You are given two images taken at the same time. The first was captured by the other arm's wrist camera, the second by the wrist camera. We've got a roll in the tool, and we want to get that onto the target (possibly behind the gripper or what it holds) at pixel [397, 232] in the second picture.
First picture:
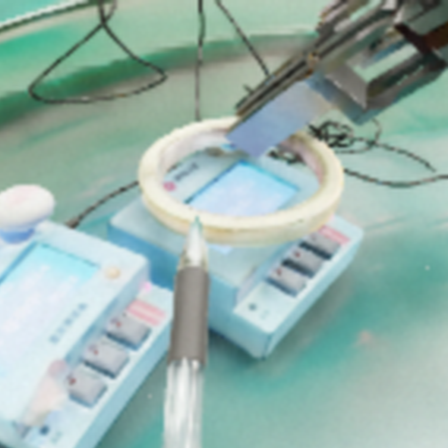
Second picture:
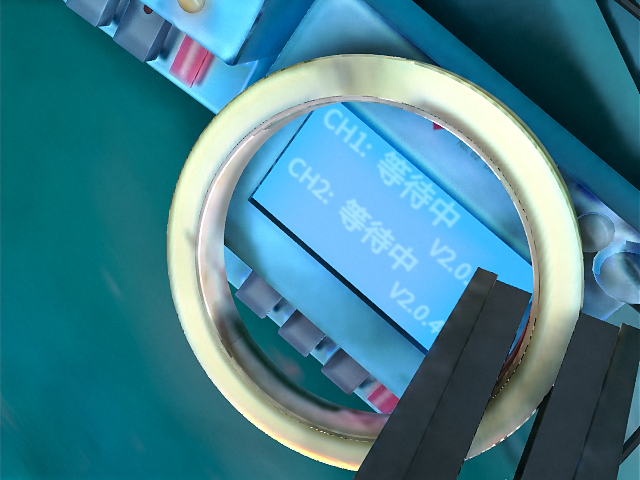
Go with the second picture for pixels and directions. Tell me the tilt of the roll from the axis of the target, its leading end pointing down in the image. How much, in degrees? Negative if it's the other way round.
7

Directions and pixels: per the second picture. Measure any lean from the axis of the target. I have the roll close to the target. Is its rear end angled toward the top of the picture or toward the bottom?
Top

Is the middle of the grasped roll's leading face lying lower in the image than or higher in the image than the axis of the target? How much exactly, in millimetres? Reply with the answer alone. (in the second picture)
lower, 4 mm
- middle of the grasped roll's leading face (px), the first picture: (240, 184)
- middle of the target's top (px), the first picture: (229, 200)
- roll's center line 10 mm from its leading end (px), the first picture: (240, 169)
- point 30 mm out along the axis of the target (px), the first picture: (236, 155)
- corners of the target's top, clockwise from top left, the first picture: (105, 221), (223, 135), (340, 191), (237, 288)
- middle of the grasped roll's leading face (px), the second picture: (367, 264)
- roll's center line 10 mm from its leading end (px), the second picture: (354, 275)
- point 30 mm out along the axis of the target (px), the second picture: (361, 277)
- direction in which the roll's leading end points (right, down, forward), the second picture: [0.34, -0.22, 0.91]
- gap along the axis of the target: 14 mm
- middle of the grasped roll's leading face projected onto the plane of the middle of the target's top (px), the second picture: (383, 243)
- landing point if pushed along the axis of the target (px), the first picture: (237, 204)
